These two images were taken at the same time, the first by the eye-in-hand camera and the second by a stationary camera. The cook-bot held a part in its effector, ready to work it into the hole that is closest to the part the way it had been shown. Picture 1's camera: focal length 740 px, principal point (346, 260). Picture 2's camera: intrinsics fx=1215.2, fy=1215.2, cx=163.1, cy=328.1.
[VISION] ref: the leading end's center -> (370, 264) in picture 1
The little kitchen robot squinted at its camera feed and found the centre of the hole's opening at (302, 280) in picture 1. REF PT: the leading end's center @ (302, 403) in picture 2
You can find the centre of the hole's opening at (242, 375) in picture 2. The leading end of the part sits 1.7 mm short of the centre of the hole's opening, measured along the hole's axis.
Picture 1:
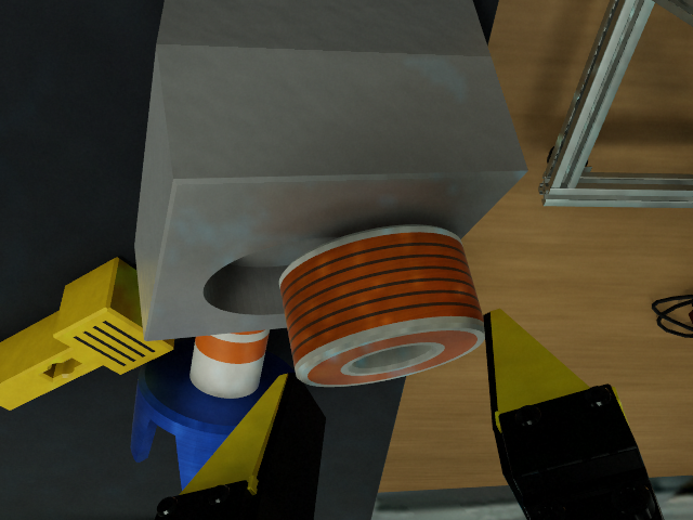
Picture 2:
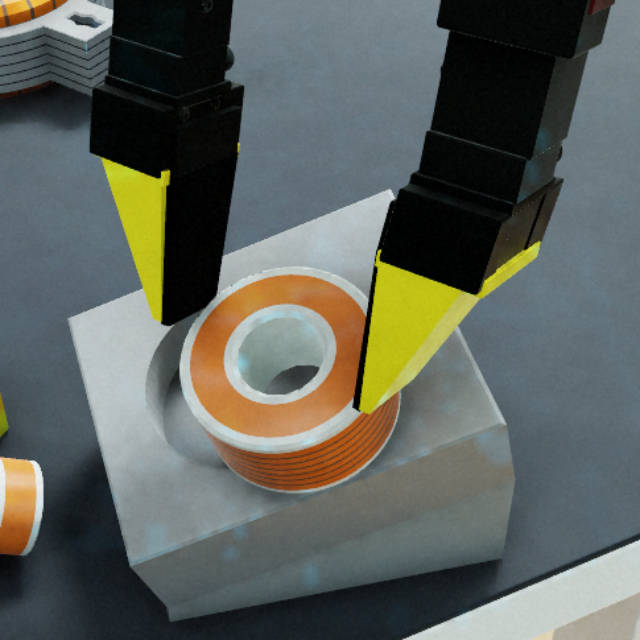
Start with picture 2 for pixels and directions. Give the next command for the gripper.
Shift the part 9.5 mm to the left and 14.7 mm away from the viewer. Then slide it straight in.
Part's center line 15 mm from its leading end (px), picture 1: (384, 324)
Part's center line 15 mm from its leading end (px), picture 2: (287, 372)
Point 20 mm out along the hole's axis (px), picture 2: (220, 331)
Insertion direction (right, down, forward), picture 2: [0.30, 0.51, 0.81]
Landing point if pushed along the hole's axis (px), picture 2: (303, 407)
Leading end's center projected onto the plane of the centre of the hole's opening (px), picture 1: (368, 258)
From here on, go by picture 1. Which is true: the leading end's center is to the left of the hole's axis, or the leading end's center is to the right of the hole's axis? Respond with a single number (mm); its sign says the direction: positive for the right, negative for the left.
16.7
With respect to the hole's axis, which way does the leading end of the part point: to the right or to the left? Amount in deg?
0 degrees
